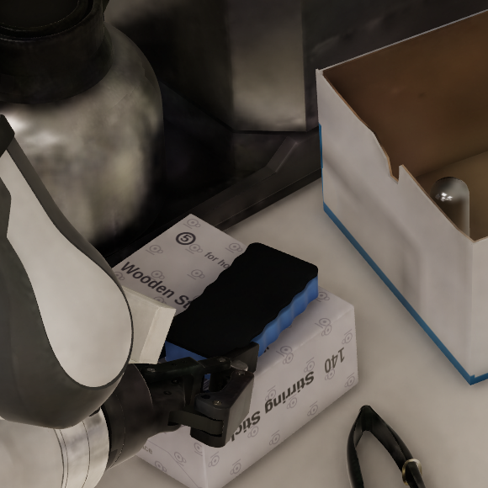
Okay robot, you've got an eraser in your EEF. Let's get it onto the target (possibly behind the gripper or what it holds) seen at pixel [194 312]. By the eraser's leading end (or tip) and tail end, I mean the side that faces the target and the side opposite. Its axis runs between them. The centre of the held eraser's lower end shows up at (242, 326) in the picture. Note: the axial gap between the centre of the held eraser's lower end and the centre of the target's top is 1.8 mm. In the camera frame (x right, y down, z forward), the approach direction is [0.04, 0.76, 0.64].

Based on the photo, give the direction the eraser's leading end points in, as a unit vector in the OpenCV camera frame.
[0.04, 0.76, 0.65]

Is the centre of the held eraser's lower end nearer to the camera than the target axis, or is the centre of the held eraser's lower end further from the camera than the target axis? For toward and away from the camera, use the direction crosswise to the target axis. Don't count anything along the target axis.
Nearer

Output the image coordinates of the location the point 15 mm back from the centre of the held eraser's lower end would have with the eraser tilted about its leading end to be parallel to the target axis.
(241, 308)

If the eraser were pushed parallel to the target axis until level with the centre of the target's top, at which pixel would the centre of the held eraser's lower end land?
(242, 328)

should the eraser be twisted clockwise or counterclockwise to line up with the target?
clockwise

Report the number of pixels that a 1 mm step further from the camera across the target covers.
1.0

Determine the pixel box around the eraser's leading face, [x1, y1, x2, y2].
[161, 266, 322, 389]

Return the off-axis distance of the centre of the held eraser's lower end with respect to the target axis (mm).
35.5

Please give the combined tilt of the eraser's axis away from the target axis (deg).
1
